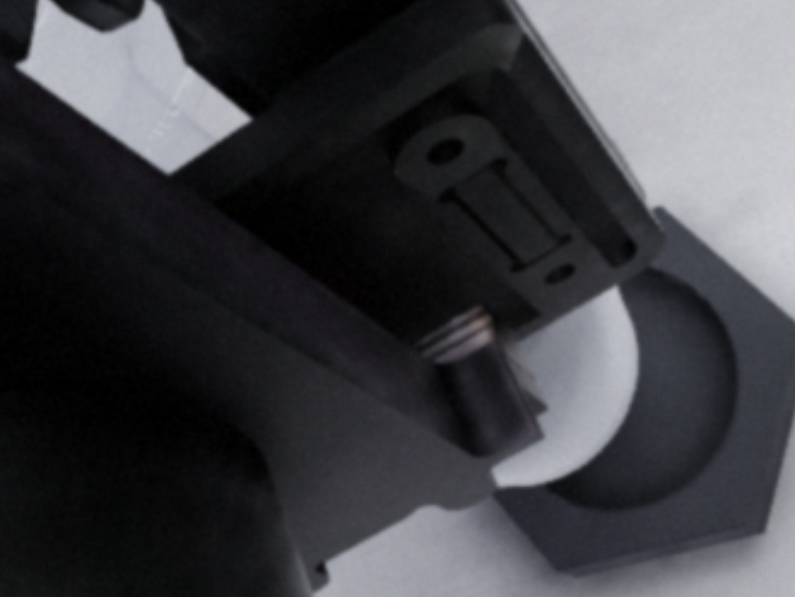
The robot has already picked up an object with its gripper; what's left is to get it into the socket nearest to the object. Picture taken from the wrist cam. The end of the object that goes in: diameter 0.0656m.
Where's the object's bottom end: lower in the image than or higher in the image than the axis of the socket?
Higher

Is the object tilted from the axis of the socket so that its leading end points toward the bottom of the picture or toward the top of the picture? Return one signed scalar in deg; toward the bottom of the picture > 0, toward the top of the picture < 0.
0

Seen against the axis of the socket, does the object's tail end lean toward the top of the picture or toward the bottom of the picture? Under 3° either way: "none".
none

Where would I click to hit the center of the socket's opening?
[610, 382]

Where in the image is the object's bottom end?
[522, 366]

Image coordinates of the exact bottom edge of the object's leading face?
[528, 486]

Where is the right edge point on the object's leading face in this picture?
[638, 351]

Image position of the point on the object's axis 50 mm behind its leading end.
[445, 317]

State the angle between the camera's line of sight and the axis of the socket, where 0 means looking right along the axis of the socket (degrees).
21°

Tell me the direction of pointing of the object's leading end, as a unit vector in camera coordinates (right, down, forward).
[0.46, 0.33, 0.82]

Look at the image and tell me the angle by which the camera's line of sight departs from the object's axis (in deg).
25°

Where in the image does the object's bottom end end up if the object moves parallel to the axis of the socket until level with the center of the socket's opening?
[543, 380]

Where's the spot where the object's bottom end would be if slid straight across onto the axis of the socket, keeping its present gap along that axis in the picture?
[590, 368]

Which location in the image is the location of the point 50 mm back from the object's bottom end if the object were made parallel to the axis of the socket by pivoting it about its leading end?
[444, 316]

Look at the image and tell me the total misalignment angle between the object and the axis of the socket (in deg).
0°
